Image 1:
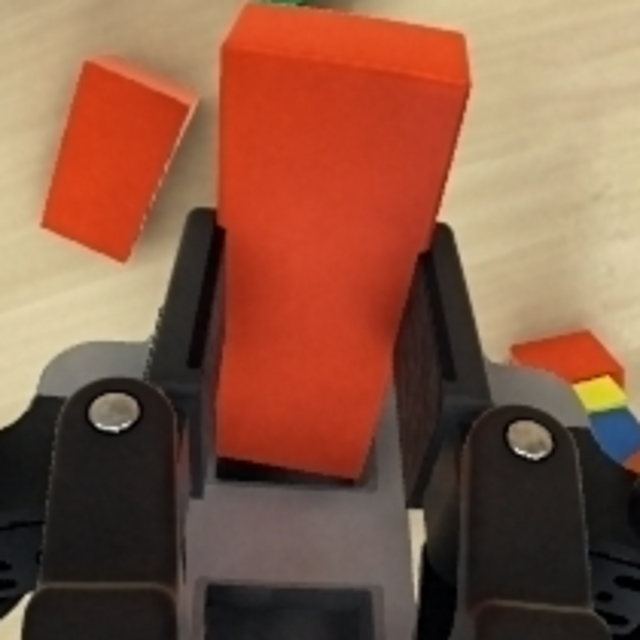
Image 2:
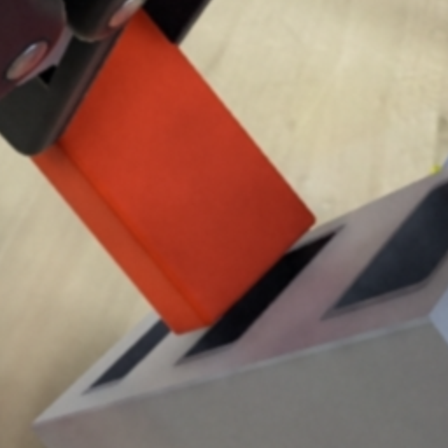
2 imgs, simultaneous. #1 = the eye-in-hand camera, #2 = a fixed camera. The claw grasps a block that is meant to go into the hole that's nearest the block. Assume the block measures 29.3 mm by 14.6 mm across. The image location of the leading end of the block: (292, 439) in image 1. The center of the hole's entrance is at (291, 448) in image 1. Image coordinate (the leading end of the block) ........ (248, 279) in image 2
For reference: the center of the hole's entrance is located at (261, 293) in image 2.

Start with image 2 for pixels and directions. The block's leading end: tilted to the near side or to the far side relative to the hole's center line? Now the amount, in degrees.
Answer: near side, 1°

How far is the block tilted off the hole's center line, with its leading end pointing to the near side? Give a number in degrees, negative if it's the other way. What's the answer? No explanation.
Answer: 1

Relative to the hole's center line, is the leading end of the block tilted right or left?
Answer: right

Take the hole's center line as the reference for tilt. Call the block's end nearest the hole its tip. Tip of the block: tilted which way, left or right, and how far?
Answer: 2° to the right

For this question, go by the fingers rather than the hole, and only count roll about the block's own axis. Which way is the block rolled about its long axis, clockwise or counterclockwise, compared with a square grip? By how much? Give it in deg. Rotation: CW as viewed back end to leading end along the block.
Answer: clockwise, 7°

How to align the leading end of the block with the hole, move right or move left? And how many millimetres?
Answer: right, 0.2 mm

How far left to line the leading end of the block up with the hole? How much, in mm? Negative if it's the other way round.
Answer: -0.2

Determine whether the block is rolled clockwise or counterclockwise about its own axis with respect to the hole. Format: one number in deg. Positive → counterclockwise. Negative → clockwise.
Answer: -8
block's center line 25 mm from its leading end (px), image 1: (304, 364)
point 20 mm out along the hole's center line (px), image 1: (301, 395)
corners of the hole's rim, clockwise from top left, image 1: (219, 410), (364, 418), (367, 487), (213, 479)
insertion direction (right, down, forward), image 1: [-0.08, 0.66, 0.75]
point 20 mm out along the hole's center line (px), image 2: (191, 203)
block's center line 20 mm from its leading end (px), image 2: (176, 190)
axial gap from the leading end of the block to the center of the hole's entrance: 3.4 mm
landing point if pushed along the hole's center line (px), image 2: (260, 294)
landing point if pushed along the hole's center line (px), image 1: (291, 448)

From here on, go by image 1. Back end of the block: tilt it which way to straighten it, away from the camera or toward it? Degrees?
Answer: Toward the camera, 2°
